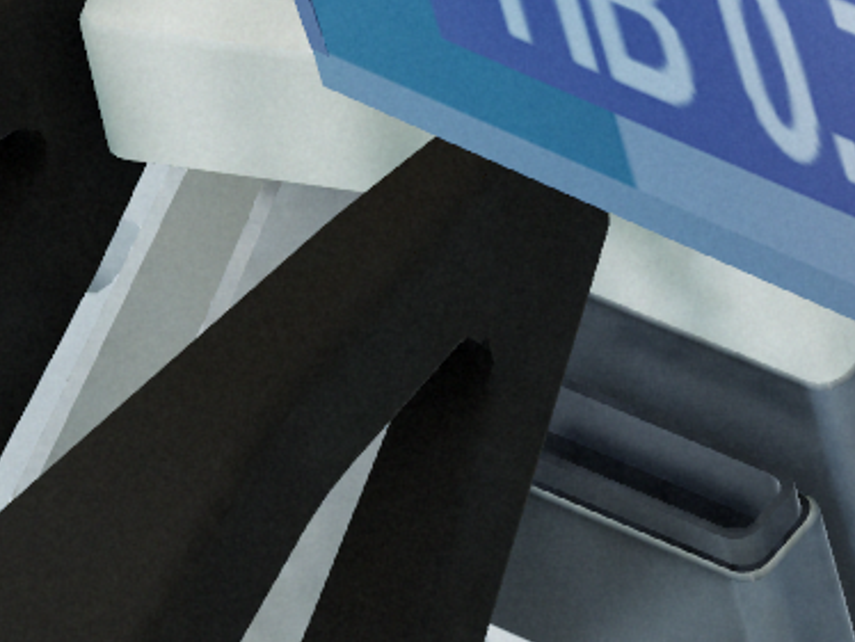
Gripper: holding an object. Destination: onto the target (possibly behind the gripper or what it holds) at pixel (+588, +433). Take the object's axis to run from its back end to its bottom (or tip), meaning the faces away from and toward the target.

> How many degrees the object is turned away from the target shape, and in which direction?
18° counterclockwise

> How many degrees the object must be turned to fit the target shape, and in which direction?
18° clockwise

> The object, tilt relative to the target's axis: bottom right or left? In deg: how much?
4° left

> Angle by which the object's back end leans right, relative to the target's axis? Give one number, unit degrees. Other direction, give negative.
+4

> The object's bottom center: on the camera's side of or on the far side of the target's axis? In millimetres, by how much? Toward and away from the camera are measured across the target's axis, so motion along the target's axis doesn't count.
11 mm to the far side

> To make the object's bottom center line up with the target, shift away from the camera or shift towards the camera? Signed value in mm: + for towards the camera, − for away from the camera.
+11

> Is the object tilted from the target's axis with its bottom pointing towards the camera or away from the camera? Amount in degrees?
2° towards

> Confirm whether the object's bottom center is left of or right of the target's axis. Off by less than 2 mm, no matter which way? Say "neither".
Left

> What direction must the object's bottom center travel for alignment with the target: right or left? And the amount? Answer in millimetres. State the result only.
9 mm right

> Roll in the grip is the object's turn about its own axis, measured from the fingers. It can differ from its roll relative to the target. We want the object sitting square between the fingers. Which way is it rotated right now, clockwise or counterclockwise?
Right now it's rotated counterclockwise, by 20°.

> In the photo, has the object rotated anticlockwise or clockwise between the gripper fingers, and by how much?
It has rotated 20° anticlockwise between the fingers.
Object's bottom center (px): (354, 149)
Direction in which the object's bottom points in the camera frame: [0.12, 0.75, 0.65]
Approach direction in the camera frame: [0.18, 0.71, 0.68]

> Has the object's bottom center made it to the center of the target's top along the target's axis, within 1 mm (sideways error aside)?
No
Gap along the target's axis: 19 mm
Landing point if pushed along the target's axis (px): (417, 356)
